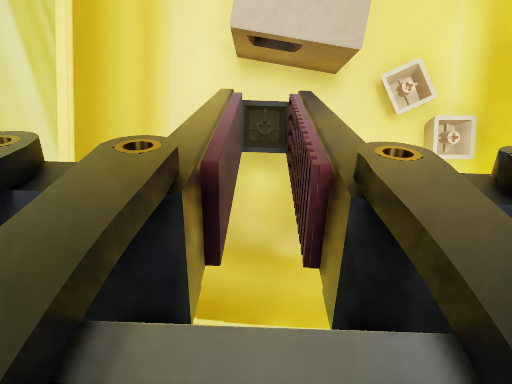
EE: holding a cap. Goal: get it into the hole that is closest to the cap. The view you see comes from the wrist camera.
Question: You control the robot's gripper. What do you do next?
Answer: Tilt the cap's tail end 8° left and 5° farther from the camera, pivoting on its leading end. Shift the cap 0.6 mm farther from the camera. Then push it straight in.
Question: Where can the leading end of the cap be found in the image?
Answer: (265, 102)
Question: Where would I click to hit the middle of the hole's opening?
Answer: (274, 44)
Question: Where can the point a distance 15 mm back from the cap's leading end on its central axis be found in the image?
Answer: (263, 144)
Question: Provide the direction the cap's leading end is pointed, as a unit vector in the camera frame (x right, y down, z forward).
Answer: [0.03, -1.00, -0.03]
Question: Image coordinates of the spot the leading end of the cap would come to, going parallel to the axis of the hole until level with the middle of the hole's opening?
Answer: (275, 44)
